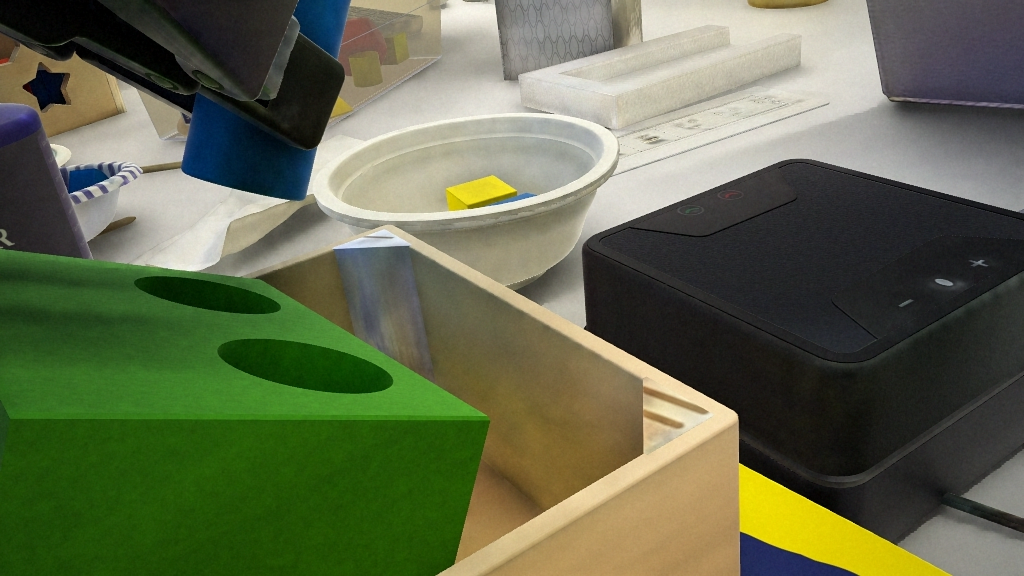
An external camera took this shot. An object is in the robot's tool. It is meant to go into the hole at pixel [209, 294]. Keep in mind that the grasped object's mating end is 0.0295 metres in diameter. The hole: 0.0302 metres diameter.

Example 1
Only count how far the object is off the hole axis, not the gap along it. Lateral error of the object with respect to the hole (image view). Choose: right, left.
Right
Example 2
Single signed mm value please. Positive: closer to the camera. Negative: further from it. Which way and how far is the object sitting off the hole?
-27.0
